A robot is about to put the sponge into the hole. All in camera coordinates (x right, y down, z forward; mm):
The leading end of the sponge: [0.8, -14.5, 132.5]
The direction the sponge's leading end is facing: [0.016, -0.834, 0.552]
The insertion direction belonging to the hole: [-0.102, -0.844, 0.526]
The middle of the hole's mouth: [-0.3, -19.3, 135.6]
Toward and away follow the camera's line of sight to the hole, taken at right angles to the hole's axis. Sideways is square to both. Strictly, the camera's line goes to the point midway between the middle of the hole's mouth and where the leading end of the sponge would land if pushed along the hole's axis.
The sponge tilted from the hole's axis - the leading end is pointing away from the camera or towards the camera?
Away
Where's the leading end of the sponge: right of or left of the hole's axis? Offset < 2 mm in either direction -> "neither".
neither
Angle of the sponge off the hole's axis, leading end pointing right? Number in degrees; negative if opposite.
7
